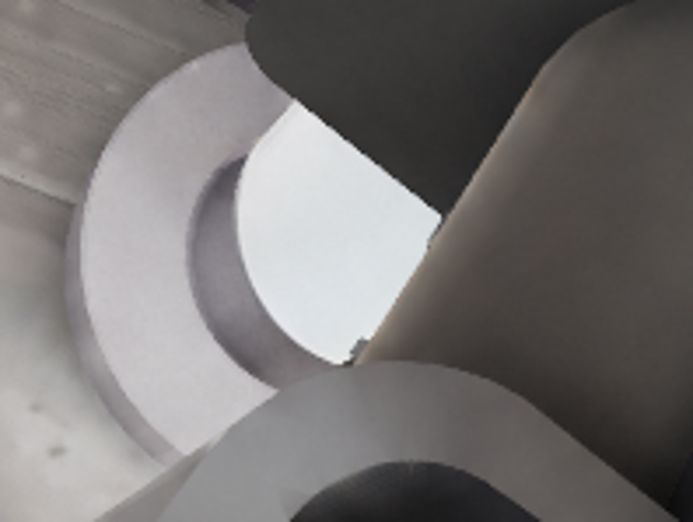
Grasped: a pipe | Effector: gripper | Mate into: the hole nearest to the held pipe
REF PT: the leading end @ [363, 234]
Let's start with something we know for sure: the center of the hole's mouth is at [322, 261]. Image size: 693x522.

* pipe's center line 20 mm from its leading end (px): [391, 212]
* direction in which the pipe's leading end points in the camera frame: [-0.43, 0.45, 0.79]
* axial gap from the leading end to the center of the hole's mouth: 6.5 mm
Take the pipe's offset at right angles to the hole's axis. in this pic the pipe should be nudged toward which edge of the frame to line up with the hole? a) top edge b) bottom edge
b
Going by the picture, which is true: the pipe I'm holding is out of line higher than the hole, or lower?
higher
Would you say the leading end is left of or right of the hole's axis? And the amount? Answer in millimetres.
right, 9.2 mm
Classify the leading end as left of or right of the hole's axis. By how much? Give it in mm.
right, 9.2 mm
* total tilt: 2°
